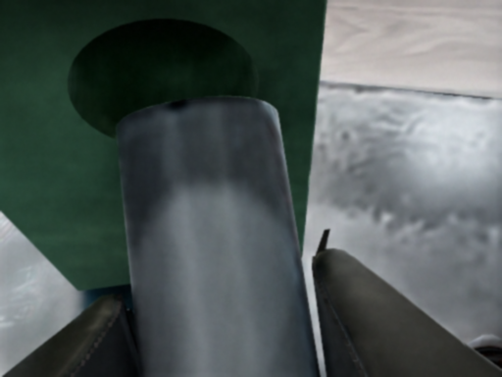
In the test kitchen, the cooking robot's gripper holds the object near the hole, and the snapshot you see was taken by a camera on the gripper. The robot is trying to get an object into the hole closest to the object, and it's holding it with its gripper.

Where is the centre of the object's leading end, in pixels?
x=197, y=119
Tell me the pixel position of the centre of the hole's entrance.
x=166, y=92
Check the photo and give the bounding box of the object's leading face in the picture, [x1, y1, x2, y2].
[115, 87, 276, 143]
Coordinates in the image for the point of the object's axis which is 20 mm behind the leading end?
x=216, y=265
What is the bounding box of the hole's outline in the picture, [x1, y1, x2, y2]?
[67, 18, 258, 147]
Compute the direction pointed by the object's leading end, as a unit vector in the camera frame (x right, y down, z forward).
[-0.14, -0.97, 0.19]
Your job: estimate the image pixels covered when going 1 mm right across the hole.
7.2
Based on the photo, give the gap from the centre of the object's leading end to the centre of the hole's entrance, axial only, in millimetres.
5.0
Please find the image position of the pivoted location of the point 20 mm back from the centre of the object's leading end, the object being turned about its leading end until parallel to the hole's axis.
x=211, y=253
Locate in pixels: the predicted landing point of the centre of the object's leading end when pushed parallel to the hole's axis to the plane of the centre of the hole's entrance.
x=194, y=91
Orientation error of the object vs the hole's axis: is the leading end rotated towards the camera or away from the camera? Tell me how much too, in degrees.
20° towards
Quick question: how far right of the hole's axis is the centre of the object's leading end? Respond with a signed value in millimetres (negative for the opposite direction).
4.0
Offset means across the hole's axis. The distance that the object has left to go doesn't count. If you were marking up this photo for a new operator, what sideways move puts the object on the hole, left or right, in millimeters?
Left, 4.0 mm
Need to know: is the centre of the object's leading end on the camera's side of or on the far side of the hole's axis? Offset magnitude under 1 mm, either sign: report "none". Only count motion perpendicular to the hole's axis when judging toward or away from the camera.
none
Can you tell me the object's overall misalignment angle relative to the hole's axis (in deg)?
20
